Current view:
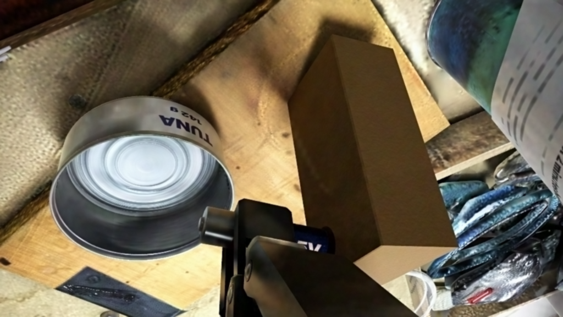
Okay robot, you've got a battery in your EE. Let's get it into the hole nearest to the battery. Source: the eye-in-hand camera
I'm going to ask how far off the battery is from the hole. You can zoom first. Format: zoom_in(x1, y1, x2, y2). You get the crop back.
zoom_in(230, 147, 400, 317)
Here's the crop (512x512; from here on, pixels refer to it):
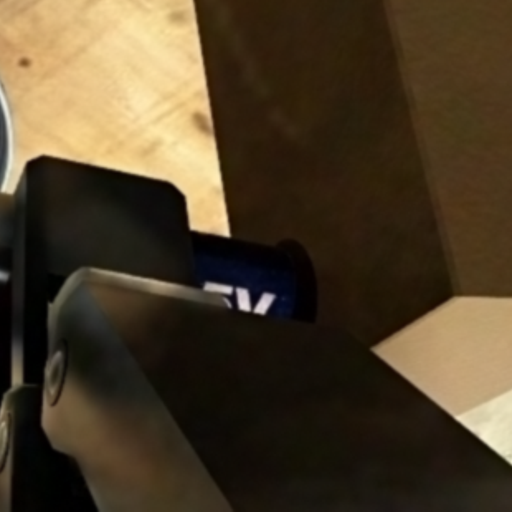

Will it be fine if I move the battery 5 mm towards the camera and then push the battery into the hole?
Not yet. That move goes the wrong way. Swing the battery's back end 8° down in the image and 6° towards the camera, pivoting on its leading end. Move the battery 5 mm away from the camera. Then slide it straight in.

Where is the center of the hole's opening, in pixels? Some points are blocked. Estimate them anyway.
x=287, y=297

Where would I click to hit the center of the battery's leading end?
x=275, y=299

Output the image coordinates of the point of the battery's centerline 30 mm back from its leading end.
x=63, y=259

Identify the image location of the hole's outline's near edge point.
x=317, y=298

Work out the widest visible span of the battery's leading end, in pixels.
105 px

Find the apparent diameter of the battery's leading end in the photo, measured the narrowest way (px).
40 px

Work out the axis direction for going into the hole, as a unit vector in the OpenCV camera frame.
[0.92, 0.10, 0.39]

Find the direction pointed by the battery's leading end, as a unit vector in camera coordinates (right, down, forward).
[0.94, 0.22, 0.27]

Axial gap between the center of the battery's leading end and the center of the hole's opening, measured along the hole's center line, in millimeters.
5 mm

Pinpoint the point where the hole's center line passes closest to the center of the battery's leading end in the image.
x=256, y=297
